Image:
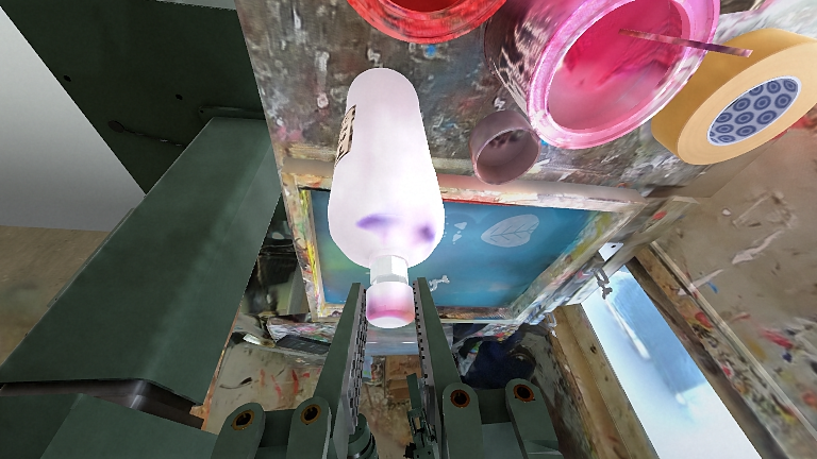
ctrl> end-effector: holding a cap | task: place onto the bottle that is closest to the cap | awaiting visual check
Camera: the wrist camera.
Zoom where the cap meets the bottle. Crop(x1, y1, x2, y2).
crop(340, 260, 450, 370)
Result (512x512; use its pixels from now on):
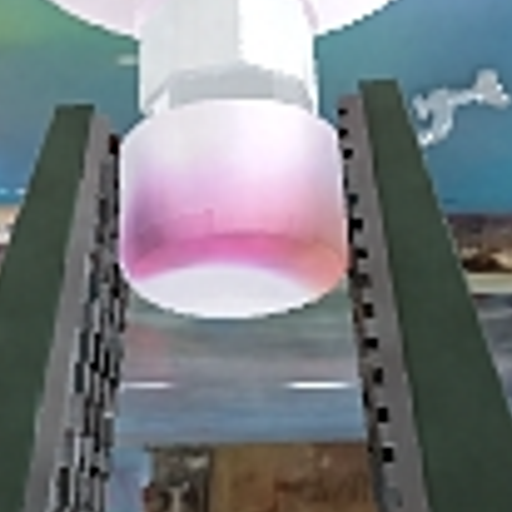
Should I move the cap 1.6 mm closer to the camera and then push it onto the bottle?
Yes. It's already straight, so go ahead.
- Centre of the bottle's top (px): (229, 109)
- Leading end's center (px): (232, 154)
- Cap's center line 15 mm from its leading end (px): (236, 270)
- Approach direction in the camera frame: [-0.06, -0.75, 0.66]
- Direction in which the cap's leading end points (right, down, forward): [-0.08, -0.74, 0.66]
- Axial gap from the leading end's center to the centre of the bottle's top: 5.4 mm
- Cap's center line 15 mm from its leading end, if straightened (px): (234, 270)
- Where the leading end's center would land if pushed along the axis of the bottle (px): (231, 116)
